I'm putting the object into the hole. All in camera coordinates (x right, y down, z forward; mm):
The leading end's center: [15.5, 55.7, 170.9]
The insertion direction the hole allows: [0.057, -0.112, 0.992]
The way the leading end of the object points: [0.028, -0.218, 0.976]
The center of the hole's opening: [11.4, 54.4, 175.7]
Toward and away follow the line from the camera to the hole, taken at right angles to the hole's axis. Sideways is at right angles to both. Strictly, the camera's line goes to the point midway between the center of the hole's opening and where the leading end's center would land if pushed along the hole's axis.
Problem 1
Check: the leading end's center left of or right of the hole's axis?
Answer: Right
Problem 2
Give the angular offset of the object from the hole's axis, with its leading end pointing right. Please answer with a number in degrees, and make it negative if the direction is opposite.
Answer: -1
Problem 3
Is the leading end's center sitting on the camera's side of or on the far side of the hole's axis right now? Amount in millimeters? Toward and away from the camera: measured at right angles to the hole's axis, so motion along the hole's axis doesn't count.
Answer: Far side, 1.0 mm
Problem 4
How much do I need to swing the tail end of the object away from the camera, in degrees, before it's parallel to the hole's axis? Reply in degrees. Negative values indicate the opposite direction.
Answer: -6
